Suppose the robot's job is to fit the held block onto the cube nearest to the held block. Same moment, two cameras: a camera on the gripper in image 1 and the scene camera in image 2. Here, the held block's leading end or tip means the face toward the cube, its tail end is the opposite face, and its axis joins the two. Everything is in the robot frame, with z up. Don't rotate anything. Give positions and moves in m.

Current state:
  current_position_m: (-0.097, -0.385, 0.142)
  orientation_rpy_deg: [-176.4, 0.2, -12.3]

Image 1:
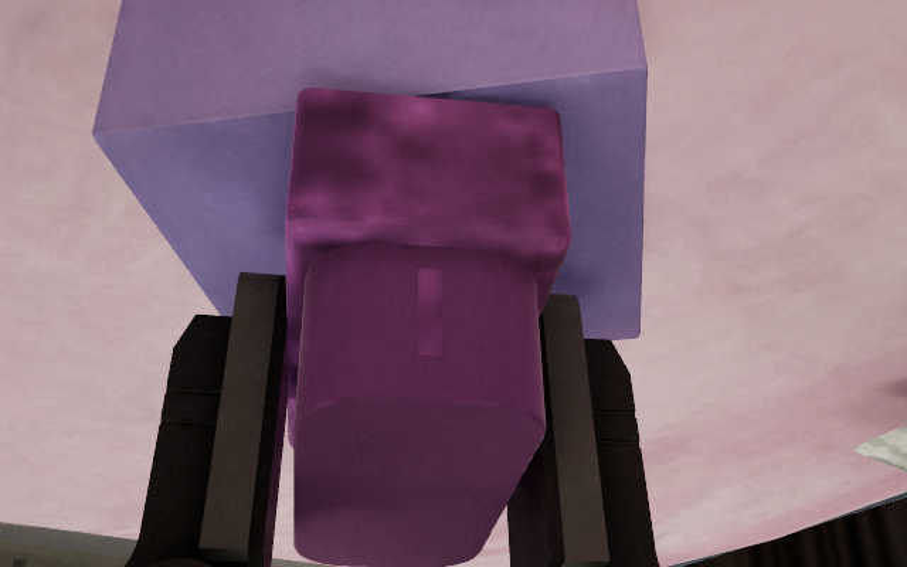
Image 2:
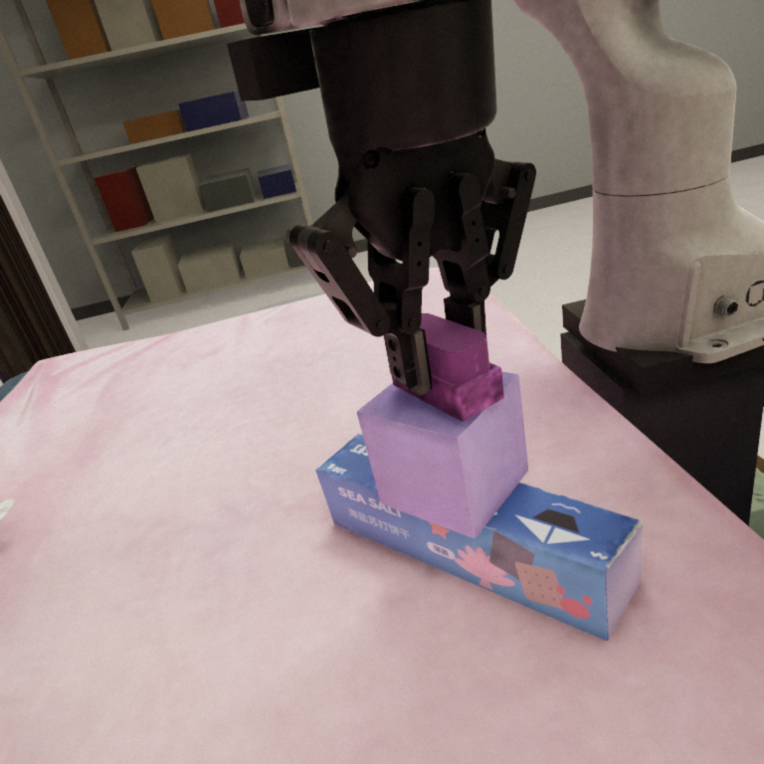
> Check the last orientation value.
[-176.4, 0.2, -12.3]
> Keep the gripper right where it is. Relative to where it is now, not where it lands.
(0.000, 0.000, 0.000)
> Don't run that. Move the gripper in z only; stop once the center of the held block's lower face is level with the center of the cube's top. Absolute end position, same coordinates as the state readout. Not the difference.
(-0.097, -0.385, 0.139)
